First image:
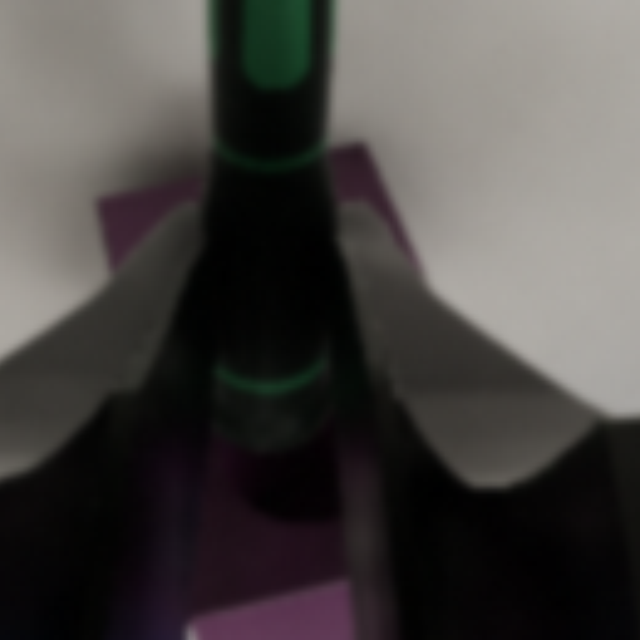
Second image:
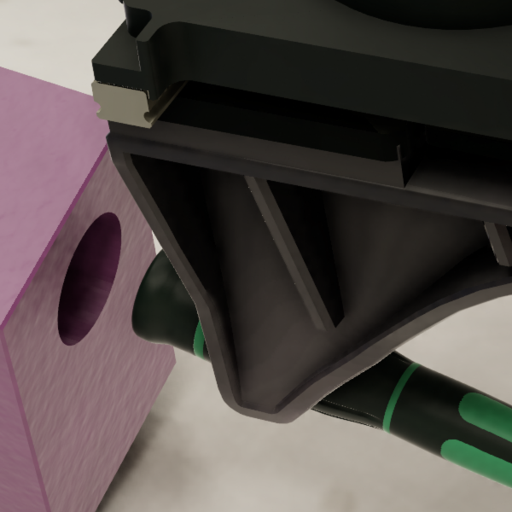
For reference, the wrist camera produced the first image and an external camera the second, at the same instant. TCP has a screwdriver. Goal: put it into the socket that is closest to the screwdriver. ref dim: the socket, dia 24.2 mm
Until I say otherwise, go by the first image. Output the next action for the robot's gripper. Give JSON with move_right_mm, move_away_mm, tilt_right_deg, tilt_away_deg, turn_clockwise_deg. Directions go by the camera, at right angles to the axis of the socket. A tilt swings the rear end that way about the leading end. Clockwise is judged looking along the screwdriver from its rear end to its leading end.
{"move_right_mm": 5.2, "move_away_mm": -2.2, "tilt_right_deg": -4, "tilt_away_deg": -4, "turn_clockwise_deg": 0}

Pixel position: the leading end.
(265, 402)

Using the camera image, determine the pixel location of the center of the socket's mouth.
(306, 448)

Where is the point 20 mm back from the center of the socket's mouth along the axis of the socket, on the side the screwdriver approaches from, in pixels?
(302, 368)

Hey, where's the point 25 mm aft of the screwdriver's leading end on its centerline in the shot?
(267, 277)

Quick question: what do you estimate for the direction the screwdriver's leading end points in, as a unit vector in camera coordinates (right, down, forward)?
[-0.03, 0.76, 0.65]

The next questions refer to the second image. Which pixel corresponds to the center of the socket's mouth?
(90, 279)

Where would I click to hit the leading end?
(153, 285)

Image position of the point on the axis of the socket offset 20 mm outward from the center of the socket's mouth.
(194, 314)

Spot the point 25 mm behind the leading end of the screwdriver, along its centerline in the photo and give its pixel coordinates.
(280, 342)

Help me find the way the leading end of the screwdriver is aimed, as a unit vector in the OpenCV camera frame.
[-0.86, -0.39, 0.33]

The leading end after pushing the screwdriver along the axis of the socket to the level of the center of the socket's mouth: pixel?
(103, 268)

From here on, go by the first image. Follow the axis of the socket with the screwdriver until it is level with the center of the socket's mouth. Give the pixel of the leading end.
(269, 438)

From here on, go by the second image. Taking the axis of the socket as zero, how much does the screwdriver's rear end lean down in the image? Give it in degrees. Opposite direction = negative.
5

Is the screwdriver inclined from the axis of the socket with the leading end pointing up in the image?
yes
